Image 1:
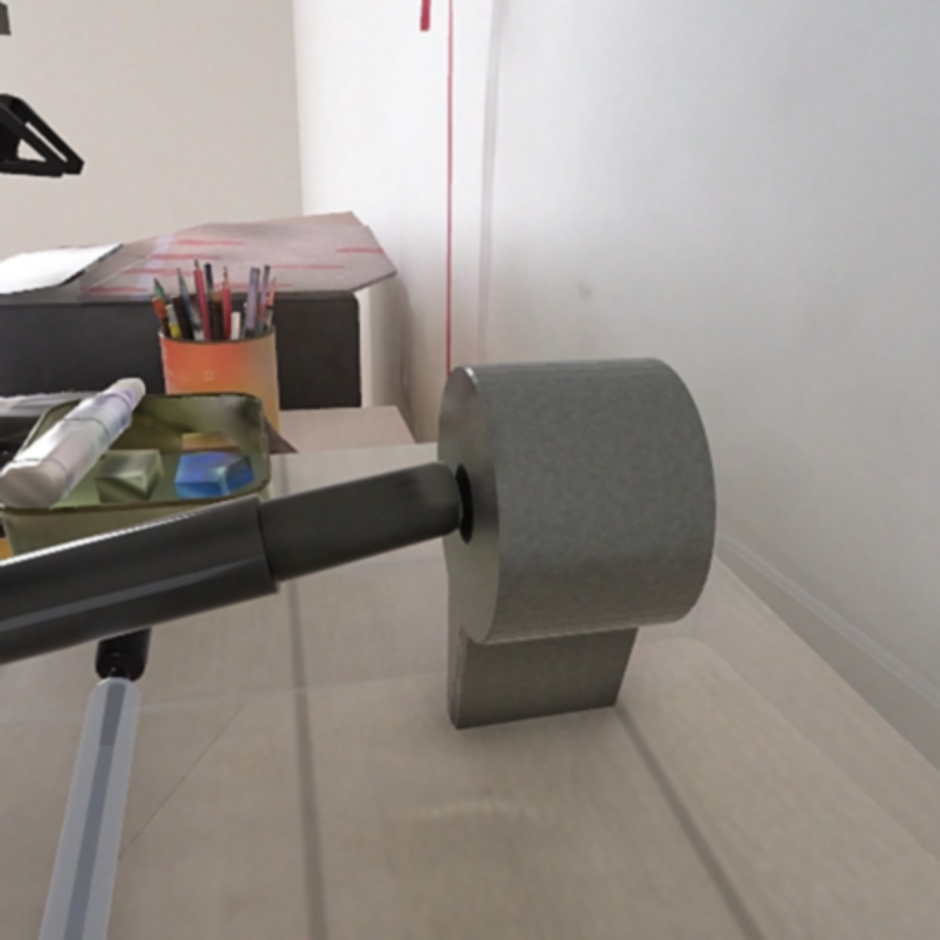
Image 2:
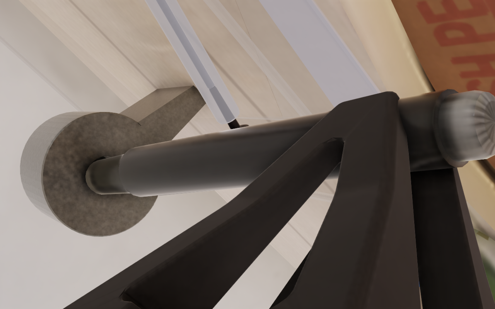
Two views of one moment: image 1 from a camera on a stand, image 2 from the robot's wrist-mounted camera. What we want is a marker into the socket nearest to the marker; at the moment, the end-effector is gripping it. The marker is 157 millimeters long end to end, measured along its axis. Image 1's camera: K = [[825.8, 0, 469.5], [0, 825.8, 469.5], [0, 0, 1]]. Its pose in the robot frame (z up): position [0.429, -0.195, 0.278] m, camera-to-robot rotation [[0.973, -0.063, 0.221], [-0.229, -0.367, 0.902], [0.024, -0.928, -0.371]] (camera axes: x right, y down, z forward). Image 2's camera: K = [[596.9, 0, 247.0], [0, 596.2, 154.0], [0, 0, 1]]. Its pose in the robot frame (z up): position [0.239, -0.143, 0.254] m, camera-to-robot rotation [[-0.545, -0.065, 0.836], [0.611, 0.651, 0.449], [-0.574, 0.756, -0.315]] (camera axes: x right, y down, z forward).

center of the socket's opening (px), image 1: (463, 503)
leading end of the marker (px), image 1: (457, 492)
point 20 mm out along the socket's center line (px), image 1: (347, 512)
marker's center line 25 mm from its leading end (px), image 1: (311, 531)
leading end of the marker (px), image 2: (98, 177)
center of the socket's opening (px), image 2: (106, 174)
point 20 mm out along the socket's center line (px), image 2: (125, 180)
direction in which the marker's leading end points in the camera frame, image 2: [-0.64, 0.09, 0.77]
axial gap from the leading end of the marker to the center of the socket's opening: 1.5 mm
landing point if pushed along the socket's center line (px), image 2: (97, 177)
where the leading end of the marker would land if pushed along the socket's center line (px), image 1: (466, 492)
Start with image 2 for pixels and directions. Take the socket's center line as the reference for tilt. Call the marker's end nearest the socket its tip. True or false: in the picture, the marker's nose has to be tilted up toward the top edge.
True
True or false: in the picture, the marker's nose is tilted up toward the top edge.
False
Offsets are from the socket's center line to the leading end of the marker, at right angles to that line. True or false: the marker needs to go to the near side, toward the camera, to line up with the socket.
False
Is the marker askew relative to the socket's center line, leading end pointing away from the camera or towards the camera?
towards
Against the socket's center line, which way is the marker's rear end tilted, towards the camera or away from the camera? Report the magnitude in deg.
3.9° away
